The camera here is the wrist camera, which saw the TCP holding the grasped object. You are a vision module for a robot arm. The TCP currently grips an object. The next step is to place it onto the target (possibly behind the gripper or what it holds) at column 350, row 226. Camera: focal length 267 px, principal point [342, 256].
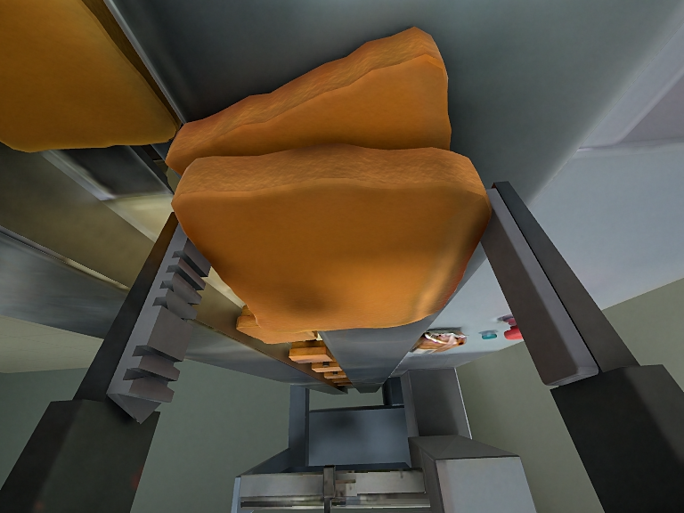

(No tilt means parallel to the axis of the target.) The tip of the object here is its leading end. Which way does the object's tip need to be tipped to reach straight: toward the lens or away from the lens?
Toward the lens, by 4°.
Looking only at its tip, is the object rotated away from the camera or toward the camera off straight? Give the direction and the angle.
Away from the camera, 4°
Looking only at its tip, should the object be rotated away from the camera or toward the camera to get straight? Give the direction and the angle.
Toward the camera, 4°
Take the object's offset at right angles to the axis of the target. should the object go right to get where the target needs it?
yes
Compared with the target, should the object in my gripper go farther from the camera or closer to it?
It should go closer to the camera.
